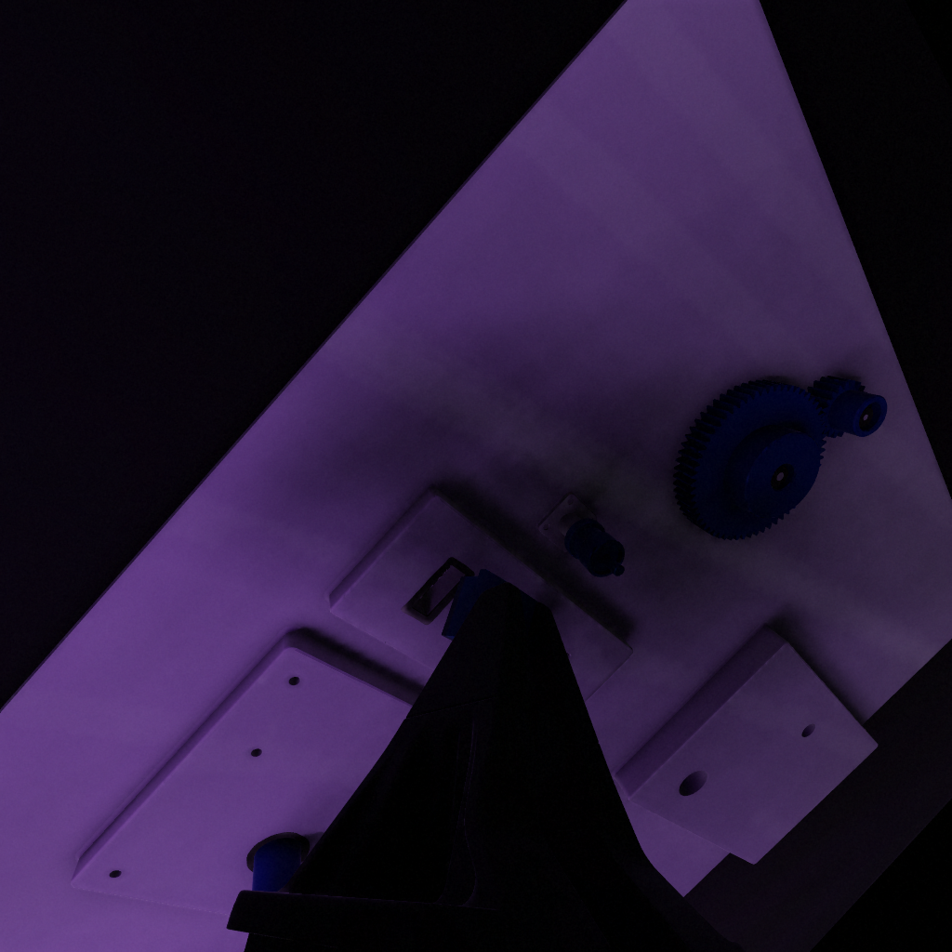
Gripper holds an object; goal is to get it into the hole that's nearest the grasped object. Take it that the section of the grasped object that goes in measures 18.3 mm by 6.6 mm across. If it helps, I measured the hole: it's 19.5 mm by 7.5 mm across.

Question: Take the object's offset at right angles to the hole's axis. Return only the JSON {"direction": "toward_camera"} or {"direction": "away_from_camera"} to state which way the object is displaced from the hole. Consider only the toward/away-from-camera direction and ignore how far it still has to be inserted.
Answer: {"direction": "toward_camera"}
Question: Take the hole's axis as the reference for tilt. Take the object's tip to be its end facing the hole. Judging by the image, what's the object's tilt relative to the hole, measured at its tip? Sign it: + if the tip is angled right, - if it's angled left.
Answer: -33.6°
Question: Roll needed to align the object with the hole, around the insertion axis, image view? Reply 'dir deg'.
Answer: cw 3.1
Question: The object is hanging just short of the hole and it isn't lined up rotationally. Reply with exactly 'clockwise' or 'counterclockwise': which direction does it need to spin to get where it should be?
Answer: clockwise
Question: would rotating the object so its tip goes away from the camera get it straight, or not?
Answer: no
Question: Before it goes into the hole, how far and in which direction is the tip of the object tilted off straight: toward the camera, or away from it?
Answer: 19.2° away from the camera
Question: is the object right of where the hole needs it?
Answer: yes
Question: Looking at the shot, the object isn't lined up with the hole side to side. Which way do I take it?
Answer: Left
